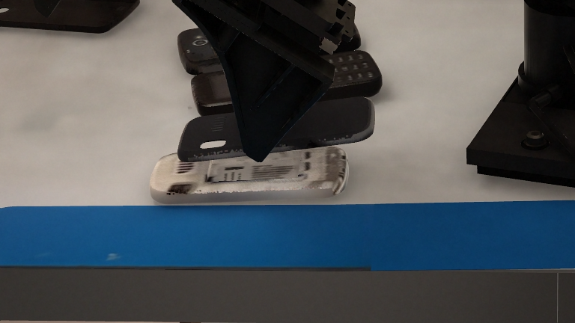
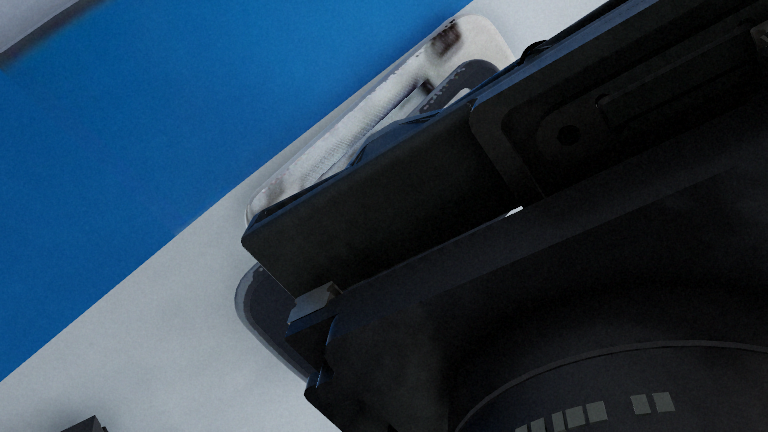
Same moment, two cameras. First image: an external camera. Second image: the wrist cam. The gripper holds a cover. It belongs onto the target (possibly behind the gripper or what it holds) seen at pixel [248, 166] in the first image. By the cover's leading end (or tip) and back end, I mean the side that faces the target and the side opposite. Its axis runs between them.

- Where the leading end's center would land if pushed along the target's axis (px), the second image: (385, 211)
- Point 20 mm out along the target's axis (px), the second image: (431, 164)

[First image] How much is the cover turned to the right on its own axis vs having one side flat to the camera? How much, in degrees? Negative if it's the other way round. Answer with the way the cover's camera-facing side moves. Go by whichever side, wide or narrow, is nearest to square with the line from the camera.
-10

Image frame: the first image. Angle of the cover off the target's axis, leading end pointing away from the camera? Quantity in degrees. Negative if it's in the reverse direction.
-1
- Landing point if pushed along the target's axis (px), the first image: (279, 158)

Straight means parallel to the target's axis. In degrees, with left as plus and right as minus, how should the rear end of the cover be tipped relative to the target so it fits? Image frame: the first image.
-5°

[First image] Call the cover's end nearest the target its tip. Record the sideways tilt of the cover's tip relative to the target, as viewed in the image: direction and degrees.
Right, 5°
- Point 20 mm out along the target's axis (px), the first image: (245, 137)
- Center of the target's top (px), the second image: (405, 158)

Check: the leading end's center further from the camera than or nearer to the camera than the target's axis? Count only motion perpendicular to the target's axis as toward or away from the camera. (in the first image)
Further

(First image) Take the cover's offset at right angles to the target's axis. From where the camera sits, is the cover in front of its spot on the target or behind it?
behind
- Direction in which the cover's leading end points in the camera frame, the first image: [0.17, 0.87, 0.46]
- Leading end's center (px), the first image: (277, 132)
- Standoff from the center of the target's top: 17.7 mm

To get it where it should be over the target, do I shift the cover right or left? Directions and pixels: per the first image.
left
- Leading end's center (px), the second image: (406, 220)

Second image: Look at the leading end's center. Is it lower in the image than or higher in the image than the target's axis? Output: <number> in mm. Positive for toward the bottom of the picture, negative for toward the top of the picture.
20.5

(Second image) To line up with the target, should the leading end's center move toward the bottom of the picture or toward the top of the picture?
Up
